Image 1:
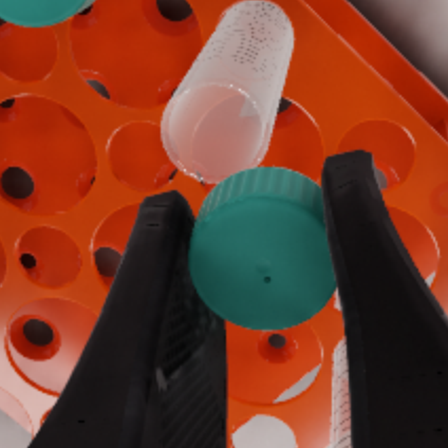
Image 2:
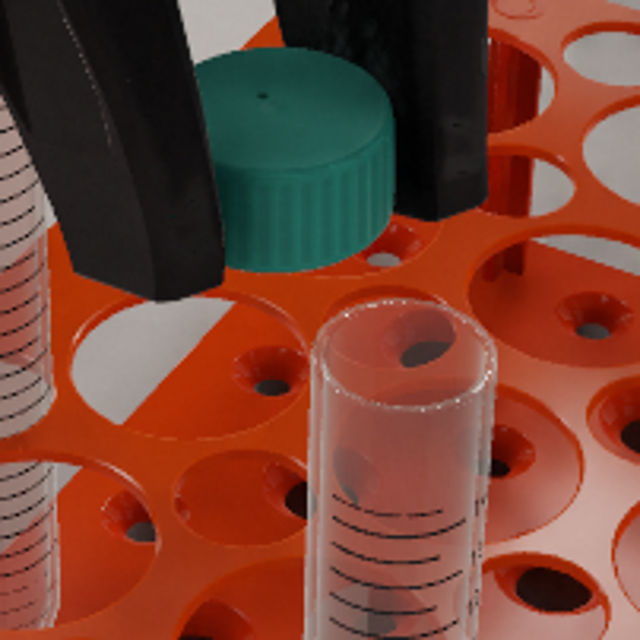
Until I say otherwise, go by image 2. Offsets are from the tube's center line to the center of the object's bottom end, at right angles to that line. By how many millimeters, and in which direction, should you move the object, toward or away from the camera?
9.3 mm toward the camera
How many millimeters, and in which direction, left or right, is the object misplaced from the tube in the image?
12.2 mm, left
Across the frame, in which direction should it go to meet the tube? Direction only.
right
